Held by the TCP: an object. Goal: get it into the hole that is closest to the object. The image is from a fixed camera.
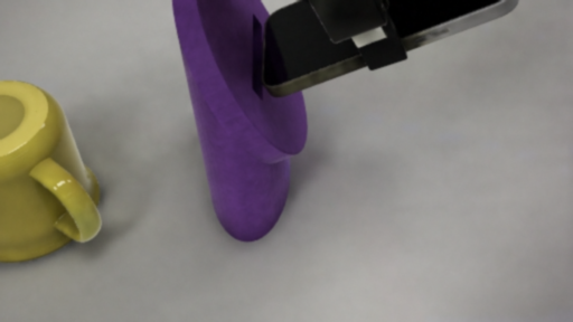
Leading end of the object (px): (265, 57)
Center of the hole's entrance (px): (257, 55)
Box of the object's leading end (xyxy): [260, 21, 270, 96]
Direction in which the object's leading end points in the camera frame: [-0.89, 0.29, 0.35]
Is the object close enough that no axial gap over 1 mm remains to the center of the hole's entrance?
No
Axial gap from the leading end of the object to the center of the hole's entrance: 5.6 mm
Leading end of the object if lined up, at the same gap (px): (265, 51)
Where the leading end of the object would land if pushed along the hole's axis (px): (257, 60)
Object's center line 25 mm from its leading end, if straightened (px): (301, 40)
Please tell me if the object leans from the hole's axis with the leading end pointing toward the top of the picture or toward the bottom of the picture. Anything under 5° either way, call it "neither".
neither
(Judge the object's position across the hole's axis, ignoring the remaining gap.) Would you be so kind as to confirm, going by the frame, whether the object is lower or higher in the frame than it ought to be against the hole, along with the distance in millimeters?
Lower, 3.2 mm
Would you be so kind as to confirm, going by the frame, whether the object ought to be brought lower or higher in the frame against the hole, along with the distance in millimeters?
Higher, 3.2 mm
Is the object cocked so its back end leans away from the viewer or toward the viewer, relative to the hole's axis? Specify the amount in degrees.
1° toward
